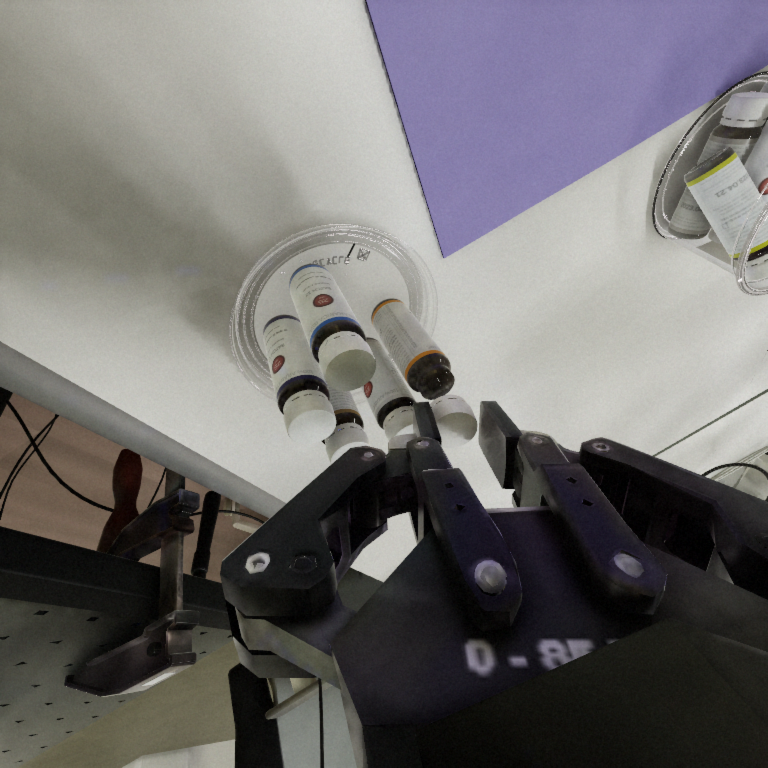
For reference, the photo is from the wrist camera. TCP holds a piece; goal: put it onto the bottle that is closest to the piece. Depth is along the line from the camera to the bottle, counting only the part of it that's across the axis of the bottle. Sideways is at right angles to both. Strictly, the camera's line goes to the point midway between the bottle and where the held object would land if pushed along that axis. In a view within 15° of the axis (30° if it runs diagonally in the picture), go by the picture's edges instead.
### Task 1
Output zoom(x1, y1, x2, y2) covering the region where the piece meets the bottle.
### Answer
zoom(380, 350, 480, 450)
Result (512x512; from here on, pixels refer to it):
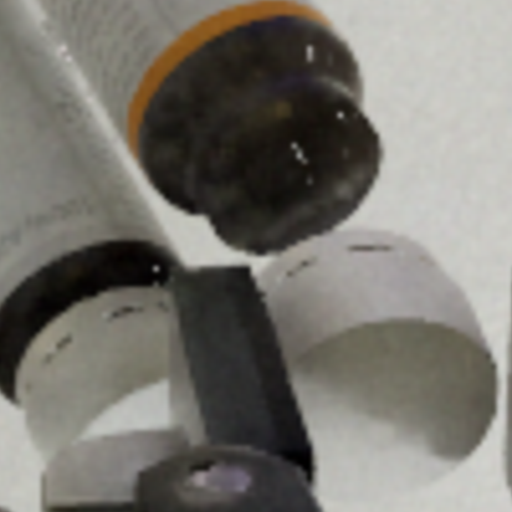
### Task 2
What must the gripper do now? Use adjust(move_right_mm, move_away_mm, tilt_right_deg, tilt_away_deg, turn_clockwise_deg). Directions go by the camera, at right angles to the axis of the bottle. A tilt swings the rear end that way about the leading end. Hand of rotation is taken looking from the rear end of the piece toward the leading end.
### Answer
adjust(3.5, -2.2, 8, 14, 0)
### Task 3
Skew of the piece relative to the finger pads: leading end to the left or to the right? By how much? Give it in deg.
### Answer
Left, 4.6 degrees
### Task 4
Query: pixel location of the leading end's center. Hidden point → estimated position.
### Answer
[342, 318]
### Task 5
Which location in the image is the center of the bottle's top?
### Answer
[297, 184]
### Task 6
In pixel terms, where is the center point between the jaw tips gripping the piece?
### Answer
[368, 363]
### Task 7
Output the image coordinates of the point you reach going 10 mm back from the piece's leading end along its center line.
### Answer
[370, 388]
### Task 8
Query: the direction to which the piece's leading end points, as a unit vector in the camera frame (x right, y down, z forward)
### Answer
[-0.11, -0.56, 0.82]
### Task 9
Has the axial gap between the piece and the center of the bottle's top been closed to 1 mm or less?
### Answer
No
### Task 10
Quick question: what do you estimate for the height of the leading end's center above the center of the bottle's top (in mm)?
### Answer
14.3 mm
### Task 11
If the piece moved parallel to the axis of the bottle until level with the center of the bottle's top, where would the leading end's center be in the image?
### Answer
[274, 216]
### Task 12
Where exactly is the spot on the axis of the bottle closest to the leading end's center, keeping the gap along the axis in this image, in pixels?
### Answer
[367, 285]
